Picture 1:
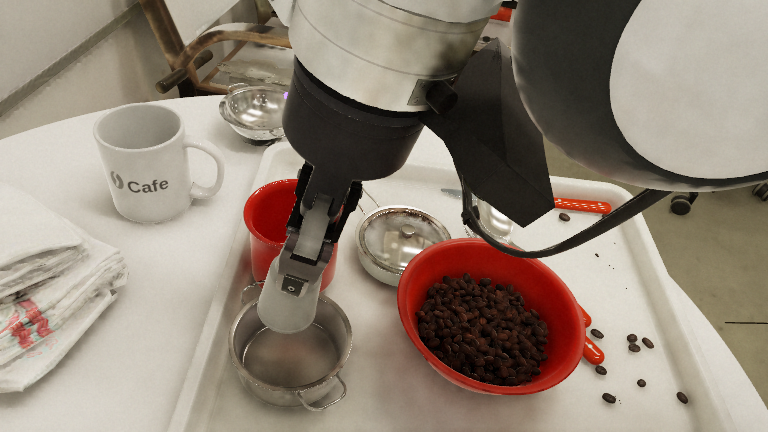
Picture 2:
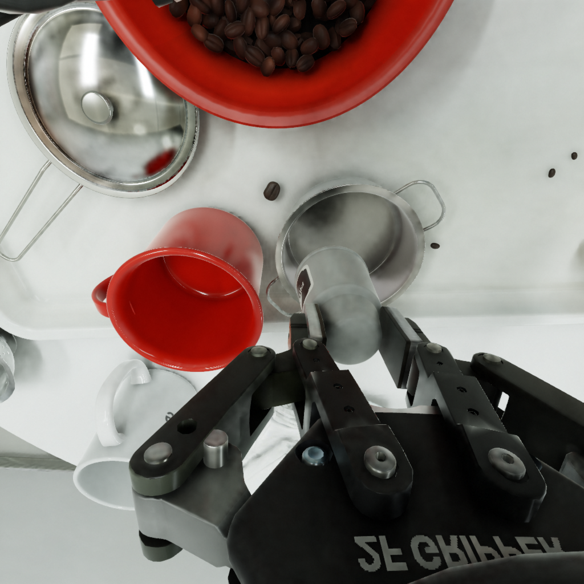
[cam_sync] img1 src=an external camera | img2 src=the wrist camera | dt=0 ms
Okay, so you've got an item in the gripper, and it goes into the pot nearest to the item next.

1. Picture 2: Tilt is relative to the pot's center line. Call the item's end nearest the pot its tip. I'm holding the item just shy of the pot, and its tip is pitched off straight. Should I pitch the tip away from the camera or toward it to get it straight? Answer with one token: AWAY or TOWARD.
TOWARD
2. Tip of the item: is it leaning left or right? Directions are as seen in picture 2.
Left.
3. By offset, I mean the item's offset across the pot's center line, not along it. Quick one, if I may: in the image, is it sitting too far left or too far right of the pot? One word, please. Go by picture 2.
left
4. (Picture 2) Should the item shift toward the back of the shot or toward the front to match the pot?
Toward the front
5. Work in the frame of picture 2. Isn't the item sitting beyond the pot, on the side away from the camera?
Yes
